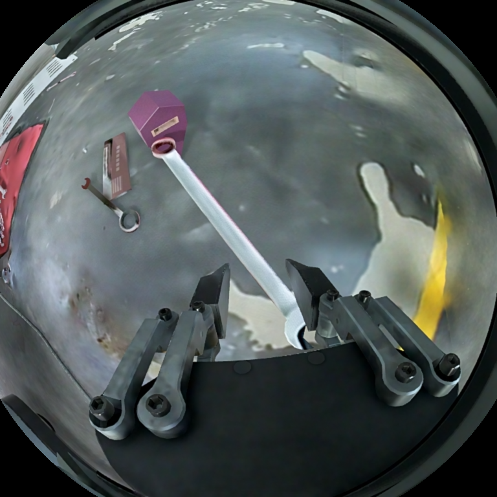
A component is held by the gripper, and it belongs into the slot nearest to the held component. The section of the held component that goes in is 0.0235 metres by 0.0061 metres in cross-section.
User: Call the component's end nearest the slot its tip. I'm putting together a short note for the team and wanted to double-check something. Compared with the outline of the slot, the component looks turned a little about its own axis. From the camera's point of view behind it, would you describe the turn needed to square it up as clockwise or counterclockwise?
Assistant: Counterclockwise
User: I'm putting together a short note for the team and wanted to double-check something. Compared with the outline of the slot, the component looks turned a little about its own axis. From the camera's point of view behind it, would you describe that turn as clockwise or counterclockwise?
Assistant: Clockwise
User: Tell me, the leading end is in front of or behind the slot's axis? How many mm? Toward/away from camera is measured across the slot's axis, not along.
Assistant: In front, 0.5 mm
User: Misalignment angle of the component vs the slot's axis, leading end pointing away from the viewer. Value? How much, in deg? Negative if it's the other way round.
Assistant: +9
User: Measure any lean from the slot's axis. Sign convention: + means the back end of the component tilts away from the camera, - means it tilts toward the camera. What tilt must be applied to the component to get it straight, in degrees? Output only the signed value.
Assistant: +9
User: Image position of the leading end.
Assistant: [159, 141]
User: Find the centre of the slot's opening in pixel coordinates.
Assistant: [165, 126]
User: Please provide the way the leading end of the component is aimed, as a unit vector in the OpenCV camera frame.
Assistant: [-0.62, -0.77, 0.17]
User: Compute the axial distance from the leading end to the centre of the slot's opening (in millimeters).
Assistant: 12.0 mm
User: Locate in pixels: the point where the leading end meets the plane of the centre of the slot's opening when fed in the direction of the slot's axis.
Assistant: [153, 134]
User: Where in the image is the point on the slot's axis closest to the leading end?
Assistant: [170, 132]
